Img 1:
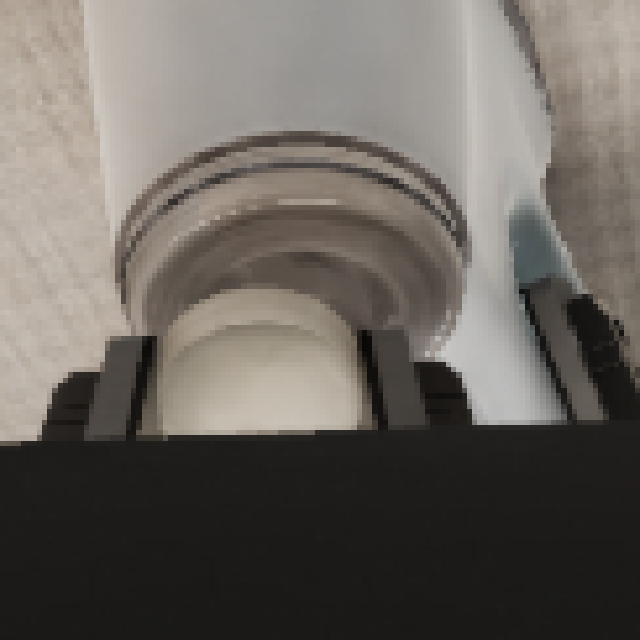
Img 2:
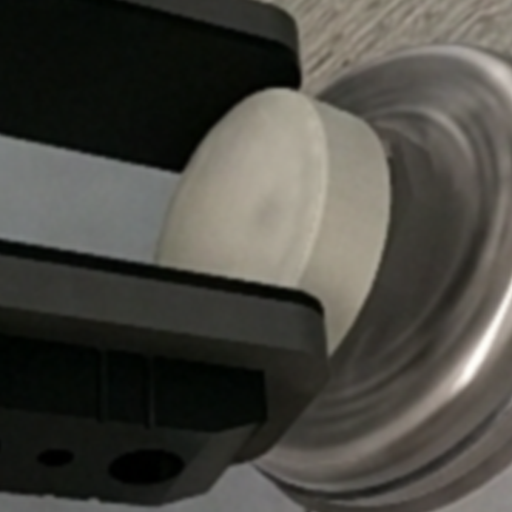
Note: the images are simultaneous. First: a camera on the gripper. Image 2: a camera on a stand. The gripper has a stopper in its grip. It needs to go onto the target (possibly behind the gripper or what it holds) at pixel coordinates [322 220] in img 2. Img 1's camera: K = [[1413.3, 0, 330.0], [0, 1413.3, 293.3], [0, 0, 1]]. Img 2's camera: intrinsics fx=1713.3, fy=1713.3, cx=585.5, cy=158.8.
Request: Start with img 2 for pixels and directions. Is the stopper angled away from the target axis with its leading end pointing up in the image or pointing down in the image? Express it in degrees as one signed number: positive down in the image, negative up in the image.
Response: -9

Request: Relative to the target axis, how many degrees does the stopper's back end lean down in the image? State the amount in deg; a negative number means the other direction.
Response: 9

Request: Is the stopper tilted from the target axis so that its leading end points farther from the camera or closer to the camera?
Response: Closer

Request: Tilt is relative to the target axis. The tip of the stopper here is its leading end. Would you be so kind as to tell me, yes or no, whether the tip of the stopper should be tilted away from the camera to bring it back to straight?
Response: Yes

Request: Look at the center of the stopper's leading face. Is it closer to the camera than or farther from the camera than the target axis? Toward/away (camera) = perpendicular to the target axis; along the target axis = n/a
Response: Closer
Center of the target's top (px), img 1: (298, 346)
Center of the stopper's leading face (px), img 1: (259, 369)
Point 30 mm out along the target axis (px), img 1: (308, 515)
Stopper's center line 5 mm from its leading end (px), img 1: (259, 390)
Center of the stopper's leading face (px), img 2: (297, 251)
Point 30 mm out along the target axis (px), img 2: (111, 90)
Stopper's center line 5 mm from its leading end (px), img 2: (257, 236)
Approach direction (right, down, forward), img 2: [0.56, 0.43, 0.71]
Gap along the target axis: 4 mm
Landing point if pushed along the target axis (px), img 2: (324, 266)
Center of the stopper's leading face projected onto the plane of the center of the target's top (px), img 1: (258, 347)
